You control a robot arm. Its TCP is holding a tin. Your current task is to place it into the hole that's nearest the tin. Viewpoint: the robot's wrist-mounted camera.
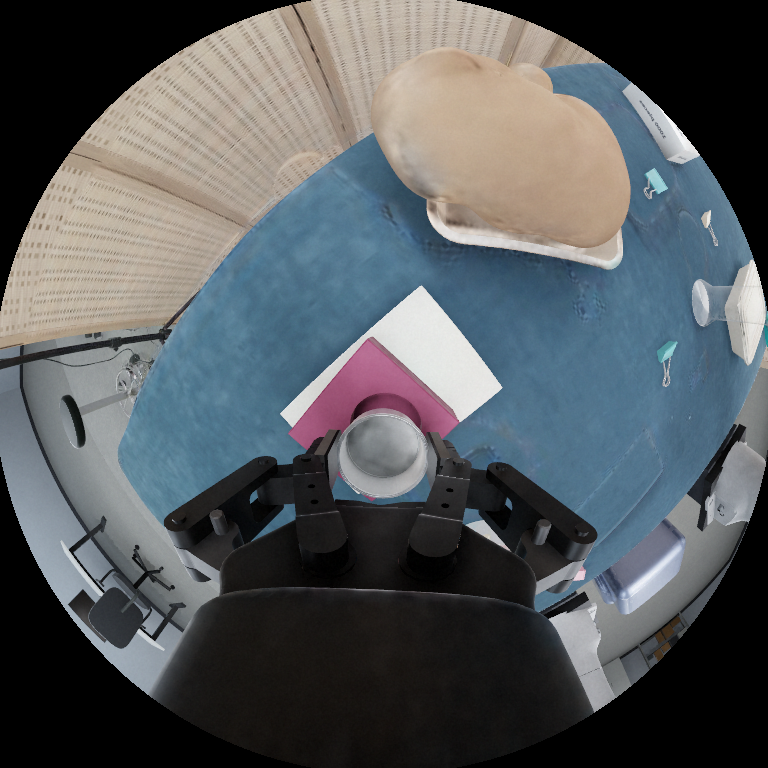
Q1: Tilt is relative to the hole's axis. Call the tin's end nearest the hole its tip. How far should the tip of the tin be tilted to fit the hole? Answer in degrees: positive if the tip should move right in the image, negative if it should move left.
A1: +3°

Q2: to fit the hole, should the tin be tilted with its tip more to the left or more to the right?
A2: right

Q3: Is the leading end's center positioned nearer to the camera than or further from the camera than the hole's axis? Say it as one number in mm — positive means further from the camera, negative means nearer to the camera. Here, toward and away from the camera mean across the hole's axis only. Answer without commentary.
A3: 2.5

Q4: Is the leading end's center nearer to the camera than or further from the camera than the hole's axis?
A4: further

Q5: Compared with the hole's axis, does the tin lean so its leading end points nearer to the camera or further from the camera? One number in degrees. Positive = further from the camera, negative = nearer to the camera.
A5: 5

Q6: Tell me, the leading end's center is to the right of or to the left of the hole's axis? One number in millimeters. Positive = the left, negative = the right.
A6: -0.5

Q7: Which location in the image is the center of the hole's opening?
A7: (385, 427)

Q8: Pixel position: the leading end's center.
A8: (383, 444)

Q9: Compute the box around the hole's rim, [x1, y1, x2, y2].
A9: [350, 392, 421, 459]

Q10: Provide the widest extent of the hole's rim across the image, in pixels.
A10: 72

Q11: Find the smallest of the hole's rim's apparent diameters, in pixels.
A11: 66

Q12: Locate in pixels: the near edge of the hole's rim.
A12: (392, 393)

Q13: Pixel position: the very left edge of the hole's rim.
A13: (350, 420)

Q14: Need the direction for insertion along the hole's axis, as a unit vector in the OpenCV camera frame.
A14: [0.08, -0.22, 0.97]

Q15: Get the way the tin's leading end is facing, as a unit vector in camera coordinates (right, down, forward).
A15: [0.01, -0.14, 0.99]

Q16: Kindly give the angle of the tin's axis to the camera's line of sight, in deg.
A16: 21

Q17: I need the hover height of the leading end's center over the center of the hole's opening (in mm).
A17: 21.5

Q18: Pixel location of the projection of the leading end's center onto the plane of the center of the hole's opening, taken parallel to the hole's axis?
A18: (385, 431)
